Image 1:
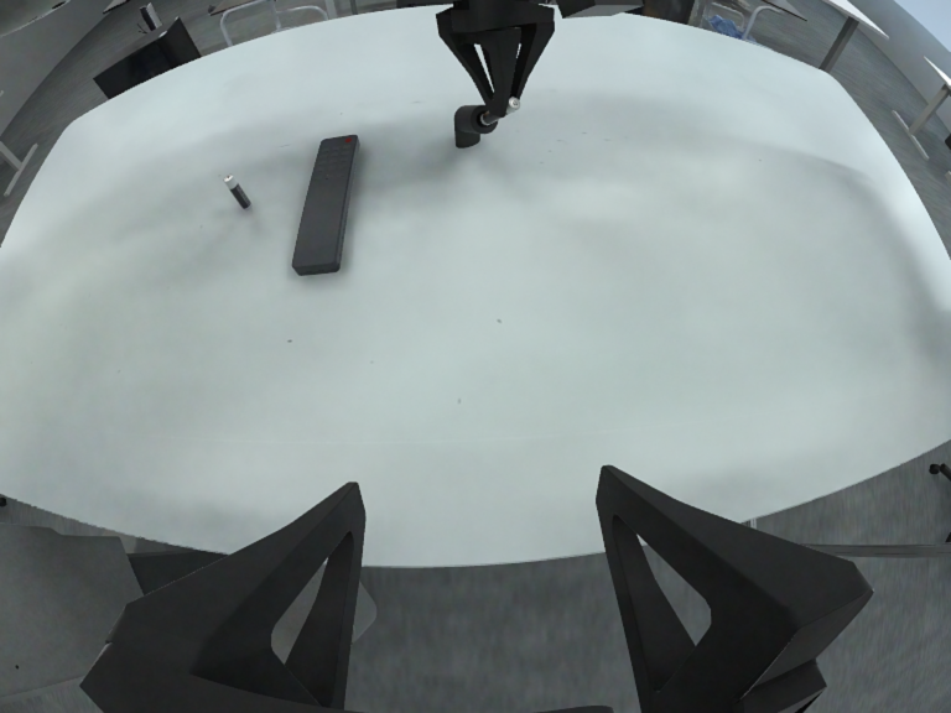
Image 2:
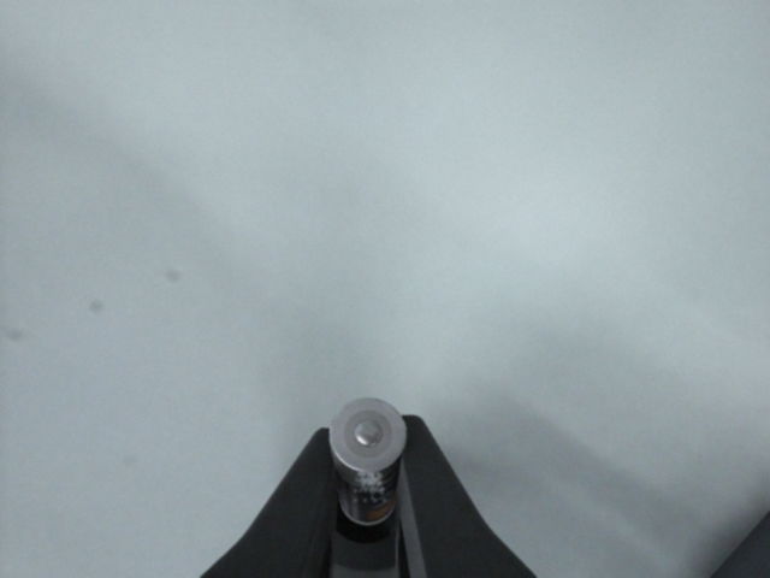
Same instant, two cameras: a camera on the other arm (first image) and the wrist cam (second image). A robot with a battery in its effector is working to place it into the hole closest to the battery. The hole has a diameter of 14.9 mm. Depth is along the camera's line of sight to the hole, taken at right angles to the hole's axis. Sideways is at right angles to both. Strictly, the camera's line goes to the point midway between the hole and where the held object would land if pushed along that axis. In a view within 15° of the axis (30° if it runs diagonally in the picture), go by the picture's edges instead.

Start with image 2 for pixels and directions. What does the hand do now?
Swing the battery's tail end 4° to the right and 19° further from the camera, pivoting on its leading end. Then guide it straight in.
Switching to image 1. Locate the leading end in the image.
(485, 119)
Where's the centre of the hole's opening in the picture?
(484, 119)
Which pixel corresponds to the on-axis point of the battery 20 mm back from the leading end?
(498, 112)
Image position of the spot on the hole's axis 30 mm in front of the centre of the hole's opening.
(501, 120)
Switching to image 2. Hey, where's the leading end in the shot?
(367, 497)
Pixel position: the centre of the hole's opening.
(363, 504)
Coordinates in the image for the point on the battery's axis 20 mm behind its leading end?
(367, 472)
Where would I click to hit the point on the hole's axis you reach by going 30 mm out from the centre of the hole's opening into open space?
(400, 418)
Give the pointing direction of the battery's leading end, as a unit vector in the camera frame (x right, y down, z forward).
[-0.02, 0.45, 0.89]
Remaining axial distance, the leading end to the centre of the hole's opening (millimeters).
2.7 mm
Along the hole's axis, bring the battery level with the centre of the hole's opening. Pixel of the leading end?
(365, 503)
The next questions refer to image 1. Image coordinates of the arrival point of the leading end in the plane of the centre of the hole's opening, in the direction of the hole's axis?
(484, 119)
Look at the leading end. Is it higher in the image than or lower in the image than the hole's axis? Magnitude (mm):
0.2 mm lower
